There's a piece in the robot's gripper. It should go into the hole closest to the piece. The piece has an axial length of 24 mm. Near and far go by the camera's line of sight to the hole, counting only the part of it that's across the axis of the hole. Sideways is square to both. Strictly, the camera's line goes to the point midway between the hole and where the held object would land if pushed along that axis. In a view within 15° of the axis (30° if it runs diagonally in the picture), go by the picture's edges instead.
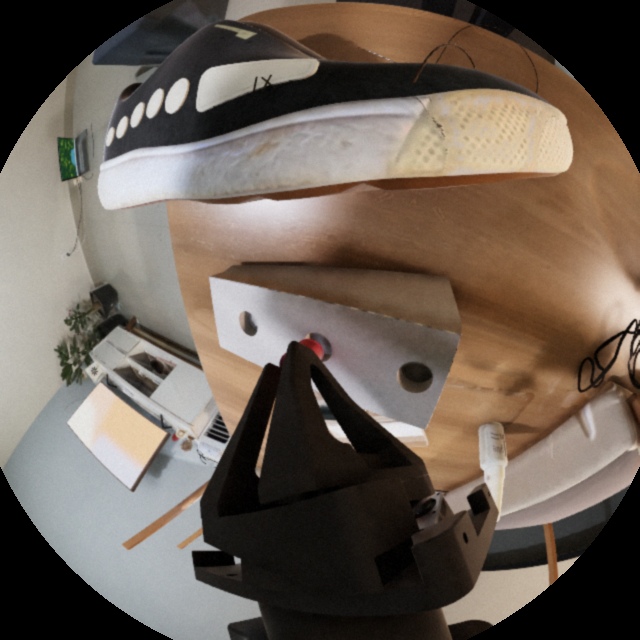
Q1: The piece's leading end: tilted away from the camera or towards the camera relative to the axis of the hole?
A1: Away
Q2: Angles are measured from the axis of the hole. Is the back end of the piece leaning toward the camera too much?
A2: Yes
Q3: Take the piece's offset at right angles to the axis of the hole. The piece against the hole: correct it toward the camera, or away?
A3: toward the camera
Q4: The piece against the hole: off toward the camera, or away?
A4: away
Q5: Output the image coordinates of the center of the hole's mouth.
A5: (317, 347)
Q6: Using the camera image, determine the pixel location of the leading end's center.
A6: (309, 352)
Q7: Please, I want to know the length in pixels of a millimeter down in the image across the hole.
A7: 1.7
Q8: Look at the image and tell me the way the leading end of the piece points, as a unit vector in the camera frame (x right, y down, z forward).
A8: [0.27, -0.20, 0.94]
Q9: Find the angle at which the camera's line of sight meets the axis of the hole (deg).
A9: 43°
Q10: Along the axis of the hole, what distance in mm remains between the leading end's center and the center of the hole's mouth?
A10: 5.1 mm
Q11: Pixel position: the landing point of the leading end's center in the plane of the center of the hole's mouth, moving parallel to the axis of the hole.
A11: (313, 348)
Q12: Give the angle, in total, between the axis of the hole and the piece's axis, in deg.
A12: 19°
